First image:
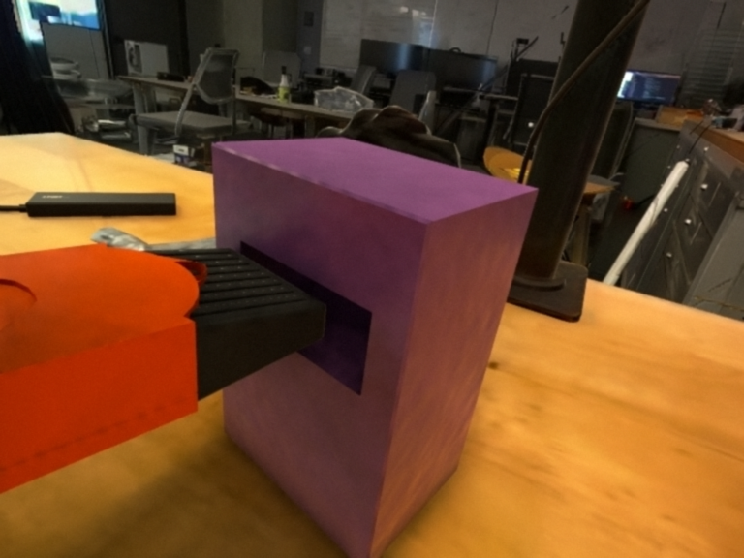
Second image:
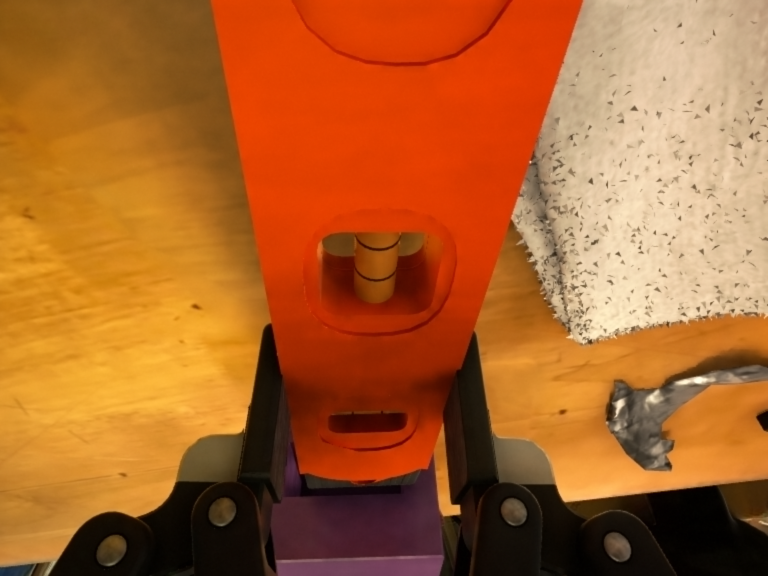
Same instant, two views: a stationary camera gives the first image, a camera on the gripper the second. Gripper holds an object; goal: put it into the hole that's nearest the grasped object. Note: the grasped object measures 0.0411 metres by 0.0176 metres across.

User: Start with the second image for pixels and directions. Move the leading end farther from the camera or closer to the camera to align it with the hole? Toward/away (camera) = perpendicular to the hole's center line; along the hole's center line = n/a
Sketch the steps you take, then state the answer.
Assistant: The second image: leading end at (361, 476), hole at (344, 467)
The first image: leading end at (273, 287), hole at (295, 312)
Let g be the gap along the axis, d the offset away from the second image's camera, and s the offset to the right in the second image
s ≈ 5.7 mm
In the second image it looks -4.3 mm out along the axis: 0.41 g + 0.91 d - 0.03 s = -4.3
In the first image it looks 2.5 mm out along the axis: 0.82 g + 0.29 d + 0.48 s = 2.5
Solving: g = 1.6 mm, d = -5.2 mm
So: farther

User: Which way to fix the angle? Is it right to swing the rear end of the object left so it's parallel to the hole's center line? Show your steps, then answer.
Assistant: Leading end at (361, 476)
50 mm back along its center line: (365, 415)
If it were straight, that would be at (354, 407)
The difference has a component of 9.3 px right
At about 3.33 px/mm, that's 9.3 / 3.33 = 2.8 mm
Its rear end leans asin(2.8 / 50) = 3° that way, so its leading end points left
So: yes

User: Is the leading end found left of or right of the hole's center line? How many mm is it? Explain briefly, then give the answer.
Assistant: Leading end at (361, 476), hole at (344, 467)
Gap along the axis ≈ 1.5 mm
Pushed straight in, it lands at (361, 477)
Its miss has a component of 15.1 px right
Scale that way ≈ 2.64 px/mm
Offset = 15.1 / 2.64 = 5.7 mm
So: 5.7 mm right

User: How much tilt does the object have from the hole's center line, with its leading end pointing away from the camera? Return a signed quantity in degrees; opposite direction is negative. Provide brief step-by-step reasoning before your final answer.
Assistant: If it were straight, the object would be seen about 23° from end-on
It's seen about 20° from end-on
Its rear end leans 23 - 20 = 3° closer to the camera, so its leading end points farther from the camera
So: 3

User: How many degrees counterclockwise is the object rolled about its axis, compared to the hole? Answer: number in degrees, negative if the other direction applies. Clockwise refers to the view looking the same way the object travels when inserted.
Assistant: 2

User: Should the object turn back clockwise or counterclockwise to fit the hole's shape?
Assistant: clockwise

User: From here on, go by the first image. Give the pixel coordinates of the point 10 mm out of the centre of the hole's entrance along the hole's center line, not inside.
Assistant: (260, 326)

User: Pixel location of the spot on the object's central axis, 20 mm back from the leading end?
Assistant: (191, 308)

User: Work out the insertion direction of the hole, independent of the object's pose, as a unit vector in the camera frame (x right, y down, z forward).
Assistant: [0.65, -0.26, 0.71]

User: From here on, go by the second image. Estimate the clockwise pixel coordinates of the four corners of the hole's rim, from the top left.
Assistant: (289, 442), (402, 439), (405, 493), (283, 497)

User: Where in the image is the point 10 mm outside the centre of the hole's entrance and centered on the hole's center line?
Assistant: (343, 455)

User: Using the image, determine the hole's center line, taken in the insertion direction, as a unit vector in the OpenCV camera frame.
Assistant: [0.01, 0.69, 0.73]

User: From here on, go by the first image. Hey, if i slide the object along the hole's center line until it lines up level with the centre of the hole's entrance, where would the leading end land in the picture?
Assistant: (279, 286)

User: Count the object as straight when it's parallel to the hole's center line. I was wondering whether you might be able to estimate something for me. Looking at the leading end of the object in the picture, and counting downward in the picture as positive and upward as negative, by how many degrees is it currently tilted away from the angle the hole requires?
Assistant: +5°

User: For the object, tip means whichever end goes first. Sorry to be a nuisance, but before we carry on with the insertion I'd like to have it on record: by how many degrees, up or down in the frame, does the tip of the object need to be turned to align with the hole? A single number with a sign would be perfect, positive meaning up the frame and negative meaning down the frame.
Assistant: +5°
